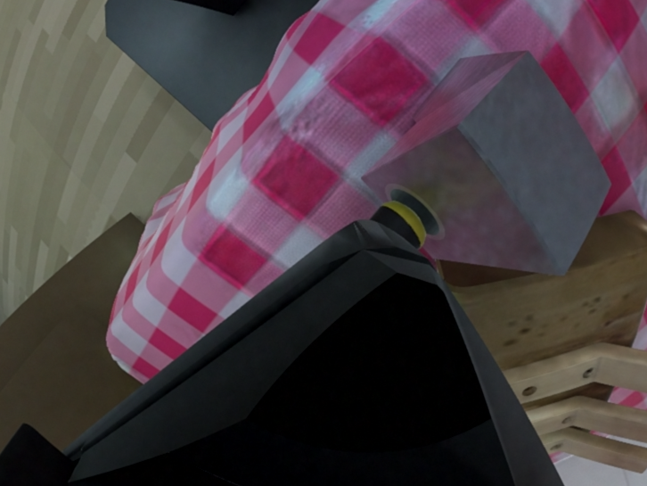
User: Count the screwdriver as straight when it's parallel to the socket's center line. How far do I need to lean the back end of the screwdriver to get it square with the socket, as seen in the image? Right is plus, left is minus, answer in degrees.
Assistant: 3°

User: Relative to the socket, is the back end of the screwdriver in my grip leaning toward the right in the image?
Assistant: No

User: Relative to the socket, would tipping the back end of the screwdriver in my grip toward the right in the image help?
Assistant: Yes

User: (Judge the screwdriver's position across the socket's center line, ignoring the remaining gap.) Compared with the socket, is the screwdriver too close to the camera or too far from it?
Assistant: Too far

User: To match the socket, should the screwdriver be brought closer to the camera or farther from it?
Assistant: Closer

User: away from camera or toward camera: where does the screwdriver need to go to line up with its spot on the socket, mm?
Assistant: toward camera, 4.0 mm
